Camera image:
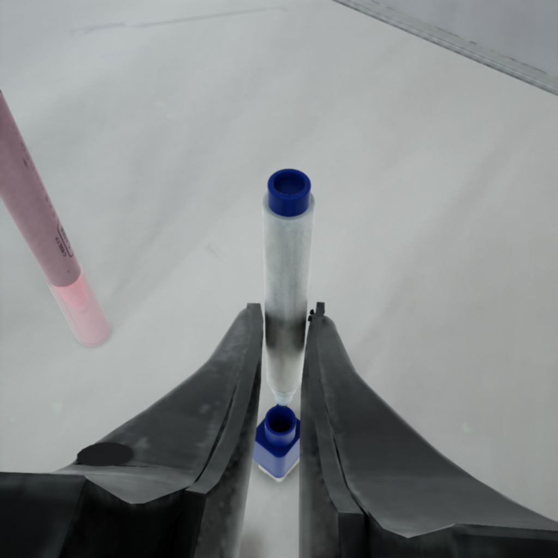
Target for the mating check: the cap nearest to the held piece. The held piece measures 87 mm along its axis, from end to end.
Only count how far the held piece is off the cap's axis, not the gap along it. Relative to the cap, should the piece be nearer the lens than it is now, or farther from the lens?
Nearer
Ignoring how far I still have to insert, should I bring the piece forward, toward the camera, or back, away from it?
I should bring it forward.
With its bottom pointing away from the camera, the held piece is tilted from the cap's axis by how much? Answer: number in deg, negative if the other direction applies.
-3.8
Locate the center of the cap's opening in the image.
[280, 419]
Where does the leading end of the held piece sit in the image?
[283, 403]
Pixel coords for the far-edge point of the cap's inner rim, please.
[280, 407]
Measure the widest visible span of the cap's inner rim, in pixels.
26 px
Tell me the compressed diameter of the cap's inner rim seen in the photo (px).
25 px
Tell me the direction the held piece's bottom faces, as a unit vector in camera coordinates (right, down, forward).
[-0.01, 0.60, 0.80]
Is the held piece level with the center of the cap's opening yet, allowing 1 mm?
no
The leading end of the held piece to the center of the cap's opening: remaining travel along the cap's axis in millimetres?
4.6 mm
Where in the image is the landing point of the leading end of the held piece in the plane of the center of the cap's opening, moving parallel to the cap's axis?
[283, 409]
